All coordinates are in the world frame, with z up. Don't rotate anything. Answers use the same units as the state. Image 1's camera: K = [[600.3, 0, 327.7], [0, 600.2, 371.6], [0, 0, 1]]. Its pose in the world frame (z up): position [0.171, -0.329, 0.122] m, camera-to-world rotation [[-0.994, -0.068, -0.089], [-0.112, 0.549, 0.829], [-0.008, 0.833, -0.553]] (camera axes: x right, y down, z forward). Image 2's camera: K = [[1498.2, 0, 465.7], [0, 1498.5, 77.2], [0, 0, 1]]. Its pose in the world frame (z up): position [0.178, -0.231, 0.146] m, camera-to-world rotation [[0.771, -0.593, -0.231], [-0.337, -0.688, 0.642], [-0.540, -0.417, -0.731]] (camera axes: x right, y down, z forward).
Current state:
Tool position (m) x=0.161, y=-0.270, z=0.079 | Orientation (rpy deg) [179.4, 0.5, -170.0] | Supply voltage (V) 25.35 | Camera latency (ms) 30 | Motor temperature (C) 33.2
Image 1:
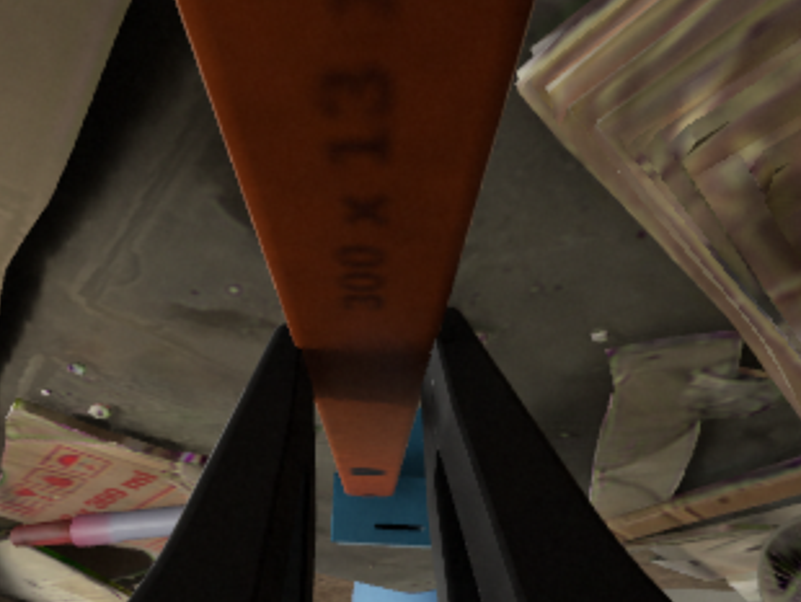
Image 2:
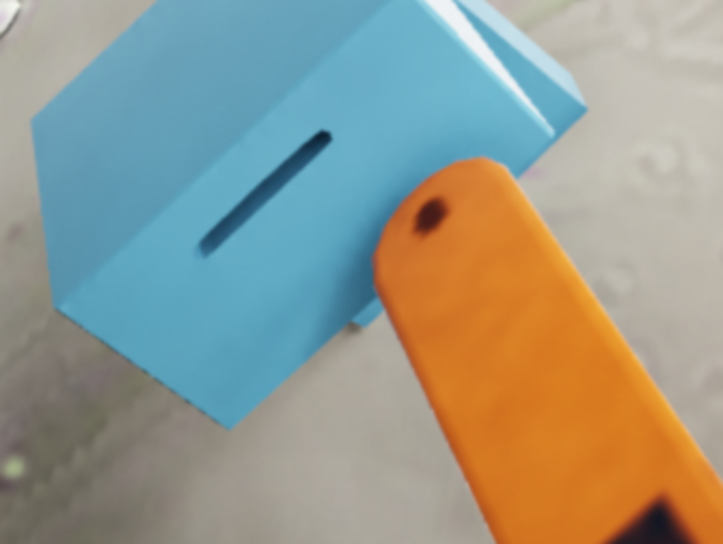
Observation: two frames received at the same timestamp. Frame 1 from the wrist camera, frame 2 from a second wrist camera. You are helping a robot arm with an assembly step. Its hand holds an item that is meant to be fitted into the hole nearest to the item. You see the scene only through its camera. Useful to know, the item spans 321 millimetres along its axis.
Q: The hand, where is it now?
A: x=0.161, y=-0.270, z=0.079
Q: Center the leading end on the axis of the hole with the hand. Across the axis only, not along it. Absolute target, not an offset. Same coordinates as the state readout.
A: x=0.152, y=-0.269, z=0.088
